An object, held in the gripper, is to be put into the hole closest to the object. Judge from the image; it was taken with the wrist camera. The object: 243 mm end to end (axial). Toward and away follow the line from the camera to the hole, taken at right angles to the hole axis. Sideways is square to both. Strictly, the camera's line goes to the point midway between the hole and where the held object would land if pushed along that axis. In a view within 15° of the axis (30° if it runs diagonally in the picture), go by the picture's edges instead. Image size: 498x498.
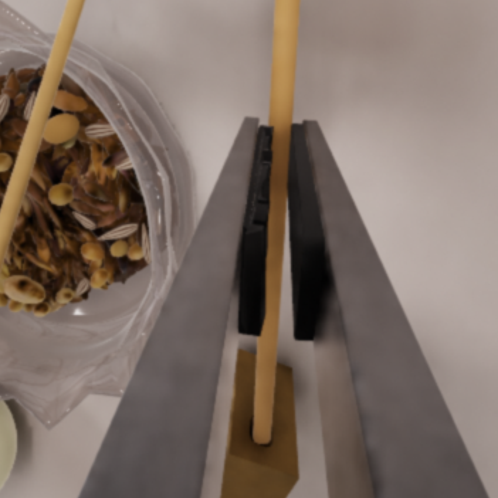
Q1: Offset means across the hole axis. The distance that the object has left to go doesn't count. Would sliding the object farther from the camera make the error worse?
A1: No
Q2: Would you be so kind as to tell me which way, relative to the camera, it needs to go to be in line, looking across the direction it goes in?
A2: Away from the camera
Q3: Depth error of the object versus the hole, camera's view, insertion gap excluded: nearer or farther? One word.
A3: nearer
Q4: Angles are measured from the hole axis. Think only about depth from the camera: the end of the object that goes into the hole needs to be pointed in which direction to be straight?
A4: Toward the camera
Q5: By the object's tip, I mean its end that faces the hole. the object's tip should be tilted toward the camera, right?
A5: yes
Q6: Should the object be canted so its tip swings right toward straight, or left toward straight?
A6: Left
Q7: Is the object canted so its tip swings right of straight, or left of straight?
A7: Right
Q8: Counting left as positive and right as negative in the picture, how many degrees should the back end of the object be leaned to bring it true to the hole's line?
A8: -16°
